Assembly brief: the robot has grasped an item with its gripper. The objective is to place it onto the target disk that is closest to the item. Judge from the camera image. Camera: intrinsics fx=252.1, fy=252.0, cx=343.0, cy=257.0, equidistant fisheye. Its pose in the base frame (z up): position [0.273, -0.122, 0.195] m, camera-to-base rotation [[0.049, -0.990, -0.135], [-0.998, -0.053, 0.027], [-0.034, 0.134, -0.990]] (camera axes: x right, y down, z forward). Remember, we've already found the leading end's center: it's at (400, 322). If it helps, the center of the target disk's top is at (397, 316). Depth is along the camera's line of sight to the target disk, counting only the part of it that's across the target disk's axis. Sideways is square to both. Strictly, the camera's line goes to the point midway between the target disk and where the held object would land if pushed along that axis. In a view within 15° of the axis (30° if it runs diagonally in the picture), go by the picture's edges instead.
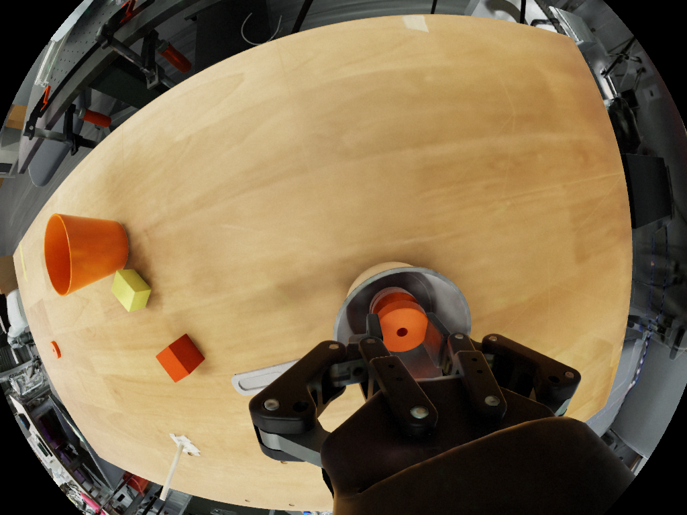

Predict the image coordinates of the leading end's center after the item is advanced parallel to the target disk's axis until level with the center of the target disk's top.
(397, 316)
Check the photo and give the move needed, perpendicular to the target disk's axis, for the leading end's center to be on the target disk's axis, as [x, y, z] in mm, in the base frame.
[-0.1, -0.1, 0.0]
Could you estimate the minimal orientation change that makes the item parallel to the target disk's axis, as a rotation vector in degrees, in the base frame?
[-1, 14, 0]
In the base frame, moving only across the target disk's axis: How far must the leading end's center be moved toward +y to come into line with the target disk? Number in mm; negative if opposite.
0
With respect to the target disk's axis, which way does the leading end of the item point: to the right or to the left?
right
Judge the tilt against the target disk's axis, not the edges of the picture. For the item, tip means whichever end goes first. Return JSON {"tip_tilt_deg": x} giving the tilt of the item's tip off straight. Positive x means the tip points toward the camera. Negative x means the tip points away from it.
{"tip_tilt_deg": 12}
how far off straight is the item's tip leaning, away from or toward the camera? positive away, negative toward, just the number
-12°
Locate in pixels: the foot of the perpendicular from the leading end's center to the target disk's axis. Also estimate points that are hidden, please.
(400, 323)
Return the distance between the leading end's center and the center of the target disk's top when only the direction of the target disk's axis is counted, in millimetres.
12
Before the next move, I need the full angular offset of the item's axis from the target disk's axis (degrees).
14
